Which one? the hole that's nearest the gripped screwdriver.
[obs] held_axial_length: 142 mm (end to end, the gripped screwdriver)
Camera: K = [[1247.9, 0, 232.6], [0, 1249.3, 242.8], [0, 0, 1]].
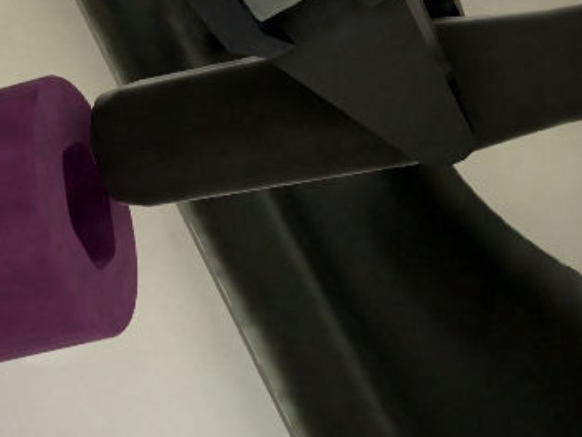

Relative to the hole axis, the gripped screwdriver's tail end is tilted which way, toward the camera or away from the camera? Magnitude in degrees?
toward, 7°
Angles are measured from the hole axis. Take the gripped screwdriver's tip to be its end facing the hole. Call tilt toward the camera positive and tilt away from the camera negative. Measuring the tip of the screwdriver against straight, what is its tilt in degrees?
-7°
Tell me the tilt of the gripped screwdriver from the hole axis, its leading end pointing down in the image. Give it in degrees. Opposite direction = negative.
-4
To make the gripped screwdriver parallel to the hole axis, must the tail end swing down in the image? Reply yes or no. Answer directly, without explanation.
no
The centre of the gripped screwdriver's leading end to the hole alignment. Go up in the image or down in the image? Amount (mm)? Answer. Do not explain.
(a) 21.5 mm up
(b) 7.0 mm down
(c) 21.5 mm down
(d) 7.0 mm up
b
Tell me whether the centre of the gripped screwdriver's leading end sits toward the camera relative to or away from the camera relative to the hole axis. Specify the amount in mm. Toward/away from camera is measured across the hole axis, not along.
away, 5.1 mm
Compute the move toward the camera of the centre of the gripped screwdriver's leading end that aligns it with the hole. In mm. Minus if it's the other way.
5.1
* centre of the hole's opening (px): (89, 205)
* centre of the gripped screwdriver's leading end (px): (106, 150)
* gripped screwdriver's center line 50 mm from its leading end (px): (448, 87)
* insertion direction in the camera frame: [-0.95, 0.22, 0.22]
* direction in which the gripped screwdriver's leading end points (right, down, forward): [-0.93, 0.14, 0.33]
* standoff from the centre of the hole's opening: 2.9 mm
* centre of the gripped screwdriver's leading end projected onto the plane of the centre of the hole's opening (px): (88, 155)
